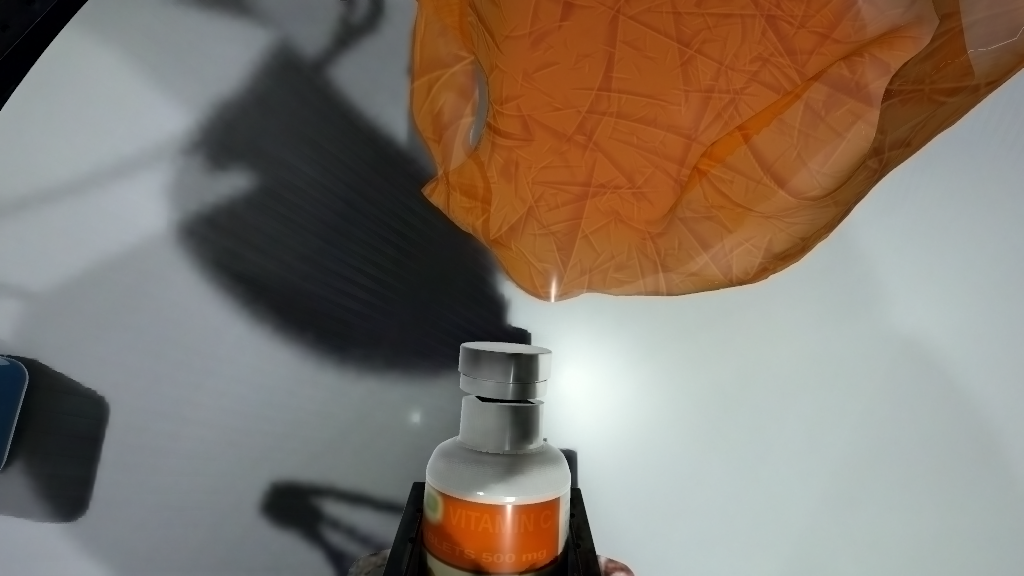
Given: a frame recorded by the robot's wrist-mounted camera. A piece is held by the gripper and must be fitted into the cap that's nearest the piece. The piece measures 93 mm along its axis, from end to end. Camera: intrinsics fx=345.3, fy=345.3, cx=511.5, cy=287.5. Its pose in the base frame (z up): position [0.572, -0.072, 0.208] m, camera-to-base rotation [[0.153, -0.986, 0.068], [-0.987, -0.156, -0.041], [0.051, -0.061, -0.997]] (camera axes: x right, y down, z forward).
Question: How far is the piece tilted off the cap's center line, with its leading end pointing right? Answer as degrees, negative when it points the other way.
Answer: -1
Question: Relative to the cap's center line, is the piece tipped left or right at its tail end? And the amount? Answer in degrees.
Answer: Right, 1°
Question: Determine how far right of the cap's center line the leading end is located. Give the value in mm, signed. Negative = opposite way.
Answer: +0.3
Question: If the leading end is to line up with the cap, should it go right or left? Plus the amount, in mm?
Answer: Left, 0.3 mm
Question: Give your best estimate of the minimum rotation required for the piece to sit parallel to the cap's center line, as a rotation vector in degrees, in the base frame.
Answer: [1, -8, 0]
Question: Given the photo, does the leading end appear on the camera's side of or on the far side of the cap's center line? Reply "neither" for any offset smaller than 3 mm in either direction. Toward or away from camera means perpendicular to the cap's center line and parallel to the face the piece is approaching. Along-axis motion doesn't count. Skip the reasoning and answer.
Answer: Camera's side
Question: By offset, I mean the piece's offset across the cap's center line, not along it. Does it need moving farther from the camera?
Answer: Yes.
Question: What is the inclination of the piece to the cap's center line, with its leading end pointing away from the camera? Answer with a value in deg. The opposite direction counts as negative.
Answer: +8
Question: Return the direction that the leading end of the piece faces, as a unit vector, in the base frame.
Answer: [0.99, 0.08, -0.14]
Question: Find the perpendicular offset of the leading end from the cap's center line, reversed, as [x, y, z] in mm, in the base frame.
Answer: [0.0, 0.0, -8.3]
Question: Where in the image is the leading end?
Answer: (503, 399)
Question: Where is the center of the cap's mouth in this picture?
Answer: (503, 388)
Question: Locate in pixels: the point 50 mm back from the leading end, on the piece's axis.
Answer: (494, 539)
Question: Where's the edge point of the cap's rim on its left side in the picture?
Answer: (461, 384)
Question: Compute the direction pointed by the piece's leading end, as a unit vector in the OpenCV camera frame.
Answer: [0.06, -0.98, 0.20]
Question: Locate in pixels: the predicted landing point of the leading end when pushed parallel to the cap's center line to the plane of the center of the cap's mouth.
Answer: (504, 392)
